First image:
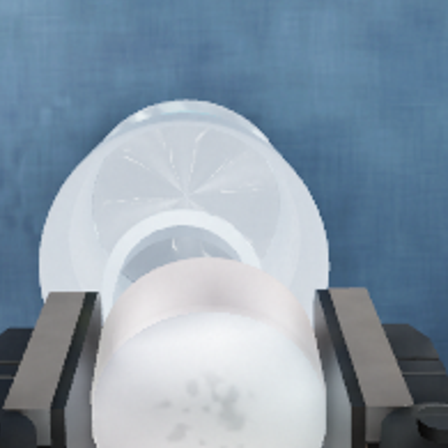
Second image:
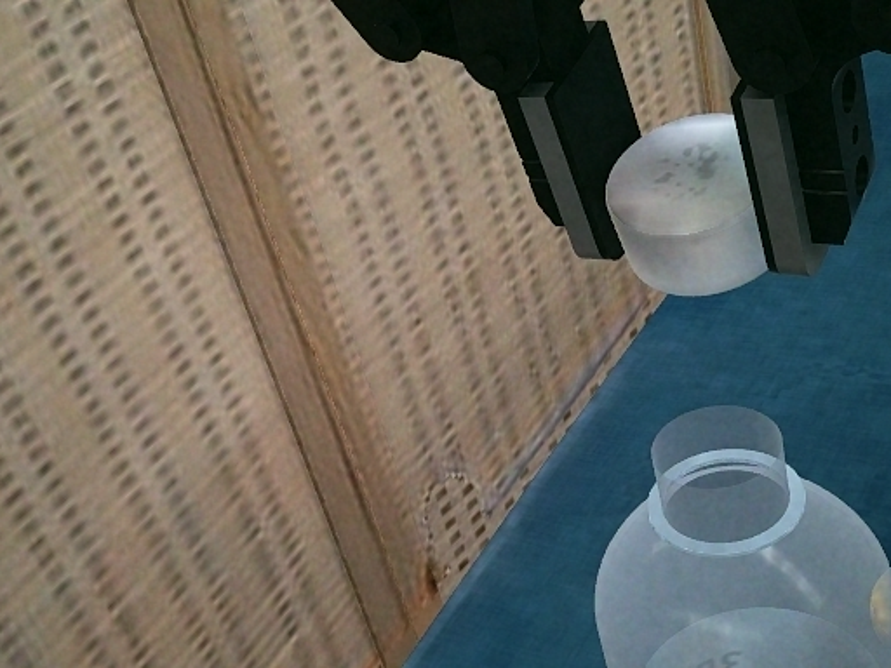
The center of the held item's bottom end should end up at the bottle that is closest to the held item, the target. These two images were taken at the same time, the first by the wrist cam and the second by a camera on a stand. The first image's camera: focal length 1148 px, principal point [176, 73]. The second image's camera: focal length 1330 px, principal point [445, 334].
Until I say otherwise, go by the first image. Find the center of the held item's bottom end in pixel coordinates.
[207, 356]

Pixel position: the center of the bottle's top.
[182, 291]

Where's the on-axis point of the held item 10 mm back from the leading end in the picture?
[208, 396]

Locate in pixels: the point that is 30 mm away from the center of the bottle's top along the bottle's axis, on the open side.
[181, 329]

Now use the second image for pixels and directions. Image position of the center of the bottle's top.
[724, 498]

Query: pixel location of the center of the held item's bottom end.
[710, 232]

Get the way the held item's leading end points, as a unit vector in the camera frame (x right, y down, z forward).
[0.36, 0.64, 0.68]

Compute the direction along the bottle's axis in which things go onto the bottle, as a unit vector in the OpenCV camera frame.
[0.24, 0.82, 0.53]

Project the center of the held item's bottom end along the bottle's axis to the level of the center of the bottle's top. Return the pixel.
[749, 490]

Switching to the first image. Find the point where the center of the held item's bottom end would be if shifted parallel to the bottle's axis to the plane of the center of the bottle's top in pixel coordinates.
[202, 272]

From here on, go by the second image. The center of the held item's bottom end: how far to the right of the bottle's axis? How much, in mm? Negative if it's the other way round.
5

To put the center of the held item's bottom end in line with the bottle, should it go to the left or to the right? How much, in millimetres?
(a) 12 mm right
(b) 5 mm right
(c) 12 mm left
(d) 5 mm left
d

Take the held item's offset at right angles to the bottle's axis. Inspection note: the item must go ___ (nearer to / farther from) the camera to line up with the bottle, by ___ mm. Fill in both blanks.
Nearer to, 1 mm

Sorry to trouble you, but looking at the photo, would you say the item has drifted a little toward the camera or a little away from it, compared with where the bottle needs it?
away

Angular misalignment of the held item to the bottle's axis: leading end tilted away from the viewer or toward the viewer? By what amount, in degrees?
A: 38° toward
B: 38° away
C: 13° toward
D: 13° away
D

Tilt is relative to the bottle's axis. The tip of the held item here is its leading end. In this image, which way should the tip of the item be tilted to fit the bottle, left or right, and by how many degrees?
Left, 7 degrees

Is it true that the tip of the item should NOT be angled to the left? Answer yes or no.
no
